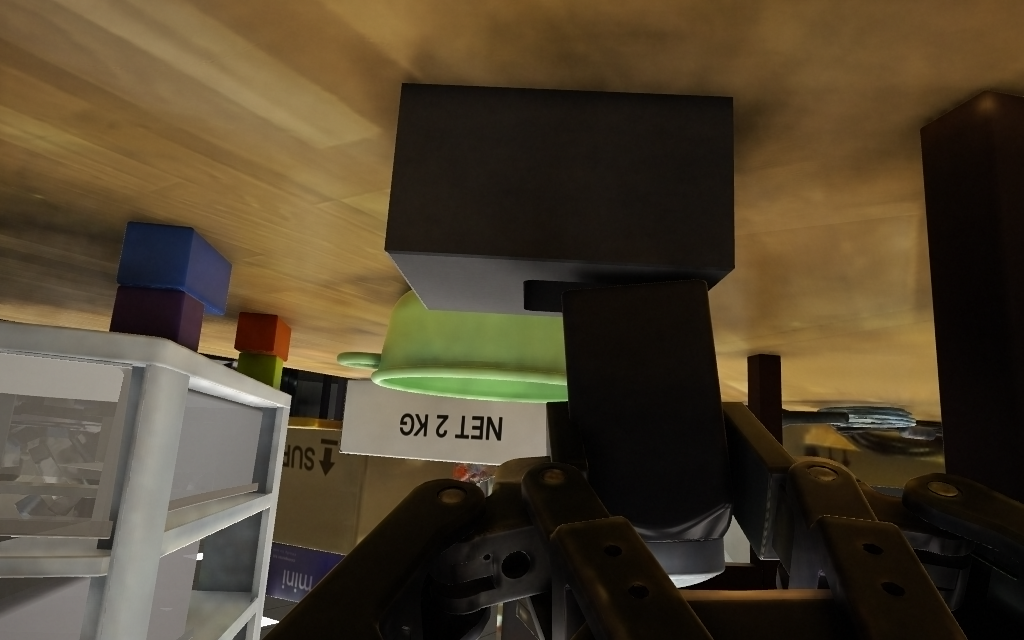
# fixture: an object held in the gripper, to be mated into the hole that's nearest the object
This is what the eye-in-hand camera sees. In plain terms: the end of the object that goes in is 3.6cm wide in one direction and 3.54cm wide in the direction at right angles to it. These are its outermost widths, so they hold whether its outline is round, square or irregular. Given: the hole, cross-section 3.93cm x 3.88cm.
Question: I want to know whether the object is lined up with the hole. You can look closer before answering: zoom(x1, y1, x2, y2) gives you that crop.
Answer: zoom(420, 130, 930, 640)
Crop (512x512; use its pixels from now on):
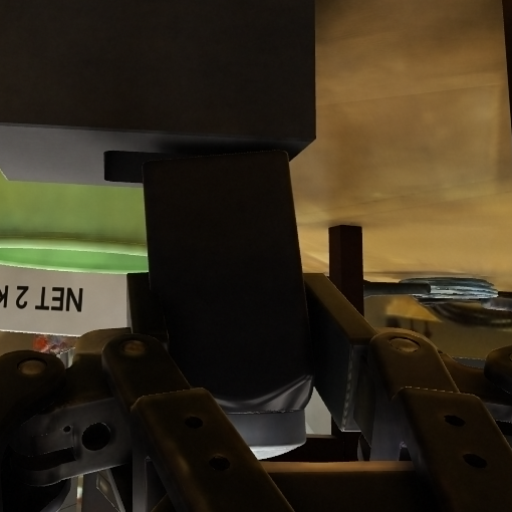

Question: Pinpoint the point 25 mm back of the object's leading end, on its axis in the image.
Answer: x=221, y=267

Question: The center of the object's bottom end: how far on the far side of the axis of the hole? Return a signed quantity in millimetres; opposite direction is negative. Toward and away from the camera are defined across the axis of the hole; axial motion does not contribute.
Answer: -14.3

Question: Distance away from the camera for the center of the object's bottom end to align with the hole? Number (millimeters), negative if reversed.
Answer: 14.3

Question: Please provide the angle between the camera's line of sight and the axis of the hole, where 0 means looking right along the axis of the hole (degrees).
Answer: 76

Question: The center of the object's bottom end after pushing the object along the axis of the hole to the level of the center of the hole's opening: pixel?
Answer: x=215, y=159

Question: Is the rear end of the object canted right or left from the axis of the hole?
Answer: Right

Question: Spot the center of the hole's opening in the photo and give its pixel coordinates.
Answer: x=170, y=170

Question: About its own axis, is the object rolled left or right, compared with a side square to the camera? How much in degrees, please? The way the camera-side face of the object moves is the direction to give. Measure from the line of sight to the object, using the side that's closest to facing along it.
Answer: 0°

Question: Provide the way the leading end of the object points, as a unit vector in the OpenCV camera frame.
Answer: [-0.02, -0.97, 0.26]

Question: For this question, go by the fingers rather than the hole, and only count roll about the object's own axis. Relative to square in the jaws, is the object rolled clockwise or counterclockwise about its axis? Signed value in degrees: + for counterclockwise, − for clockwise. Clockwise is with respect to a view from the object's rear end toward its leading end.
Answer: 11

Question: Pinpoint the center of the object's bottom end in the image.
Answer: x=214, y=174

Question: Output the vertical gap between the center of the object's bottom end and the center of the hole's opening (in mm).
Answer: 4.2

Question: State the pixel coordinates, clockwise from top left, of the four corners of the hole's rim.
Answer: x=103, y=149, x=252, y=157, x=225, y=187, x=104, y=181

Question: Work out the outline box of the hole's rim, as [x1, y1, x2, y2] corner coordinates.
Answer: [103, 149, 252, 187]

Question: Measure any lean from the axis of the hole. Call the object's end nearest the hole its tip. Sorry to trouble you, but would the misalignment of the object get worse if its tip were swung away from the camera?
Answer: Yes

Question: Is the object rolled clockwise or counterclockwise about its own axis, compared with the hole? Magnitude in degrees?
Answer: 11° counterclockwise

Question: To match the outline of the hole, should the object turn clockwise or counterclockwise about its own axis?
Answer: Clockwise
